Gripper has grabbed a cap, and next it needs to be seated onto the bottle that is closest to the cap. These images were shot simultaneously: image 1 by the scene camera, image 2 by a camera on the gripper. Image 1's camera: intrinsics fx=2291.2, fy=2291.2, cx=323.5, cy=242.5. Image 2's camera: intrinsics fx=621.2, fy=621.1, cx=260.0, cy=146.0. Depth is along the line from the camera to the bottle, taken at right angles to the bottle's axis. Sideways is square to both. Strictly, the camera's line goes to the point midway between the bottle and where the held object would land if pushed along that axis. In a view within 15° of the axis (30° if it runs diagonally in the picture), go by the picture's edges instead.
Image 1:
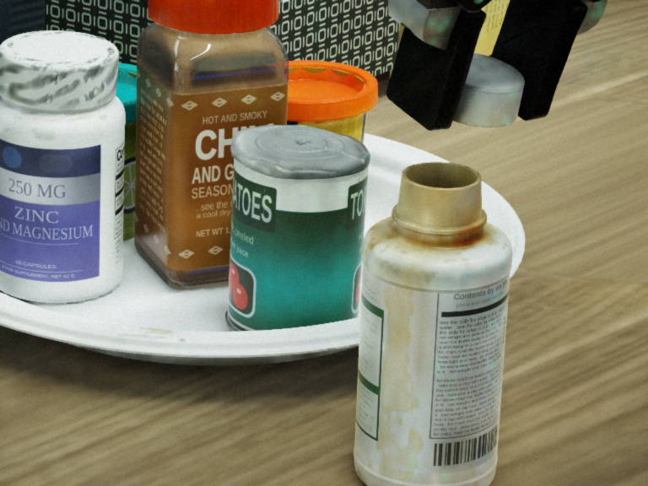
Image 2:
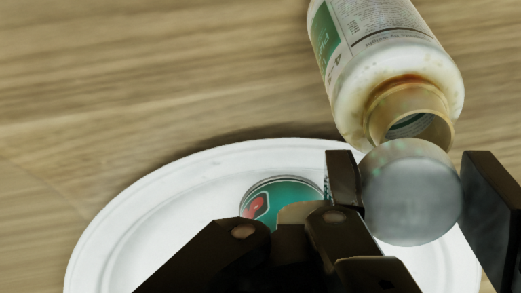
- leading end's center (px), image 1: [467, 107]
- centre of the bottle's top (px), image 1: [441, 175]
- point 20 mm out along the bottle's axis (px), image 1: [446, 106]
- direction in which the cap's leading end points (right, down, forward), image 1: [-0.20, 0.87, 0.44]
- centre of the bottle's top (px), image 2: [417, 141]
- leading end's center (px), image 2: [403, 183]
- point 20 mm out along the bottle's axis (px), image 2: [437, 184]
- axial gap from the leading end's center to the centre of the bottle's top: 18 mm
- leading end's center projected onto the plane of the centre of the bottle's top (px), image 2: [387, 145]
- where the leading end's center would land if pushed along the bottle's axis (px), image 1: [463, 168]
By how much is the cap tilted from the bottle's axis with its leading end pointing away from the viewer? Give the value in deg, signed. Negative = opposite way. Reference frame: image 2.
10
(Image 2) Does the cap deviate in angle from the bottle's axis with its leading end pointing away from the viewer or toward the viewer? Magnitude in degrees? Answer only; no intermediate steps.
10° away
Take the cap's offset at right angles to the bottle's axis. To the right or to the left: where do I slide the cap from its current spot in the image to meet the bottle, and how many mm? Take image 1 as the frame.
To the left, 6 mm
